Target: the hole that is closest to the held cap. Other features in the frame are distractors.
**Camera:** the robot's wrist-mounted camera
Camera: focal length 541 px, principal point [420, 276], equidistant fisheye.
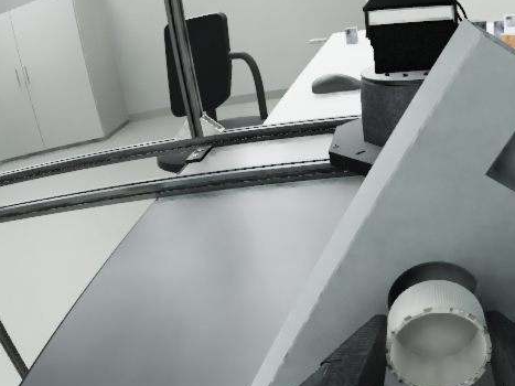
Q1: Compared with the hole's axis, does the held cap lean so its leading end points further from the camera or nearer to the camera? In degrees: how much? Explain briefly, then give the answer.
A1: If it were straight, the held cap would be seen about 39° from end-on
It's seen about 33° from end-on
Its rear end leans 39 - 33 = 6° nearer to the camera, so its leading end points further from the camera
Final answer: further, 6 degrees

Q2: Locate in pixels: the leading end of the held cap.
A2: [435, 319]

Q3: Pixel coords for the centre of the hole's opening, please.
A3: [435, 301]

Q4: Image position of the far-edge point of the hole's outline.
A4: [439, 337]

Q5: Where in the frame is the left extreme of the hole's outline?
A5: [388, 307]

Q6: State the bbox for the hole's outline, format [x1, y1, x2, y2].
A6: [387, 261, 482, 337]

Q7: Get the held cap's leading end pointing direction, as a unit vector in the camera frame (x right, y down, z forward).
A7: [-0.03, -0.47, 0.88]

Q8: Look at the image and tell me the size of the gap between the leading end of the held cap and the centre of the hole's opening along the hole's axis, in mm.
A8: 9.3 mm

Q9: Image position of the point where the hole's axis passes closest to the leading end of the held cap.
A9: [437, 319]

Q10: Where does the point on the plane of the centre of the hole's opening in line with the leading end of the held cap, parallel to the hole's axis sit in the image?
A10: [433, 302]
